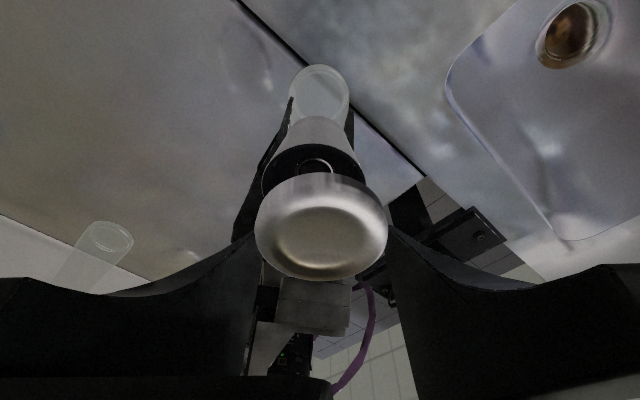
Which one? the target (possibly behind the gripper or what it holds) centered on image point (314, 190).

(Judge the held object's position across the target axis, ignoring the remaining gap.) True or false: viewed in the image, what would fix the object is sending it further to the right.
False
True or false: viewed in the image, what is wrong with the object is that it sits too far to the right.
True
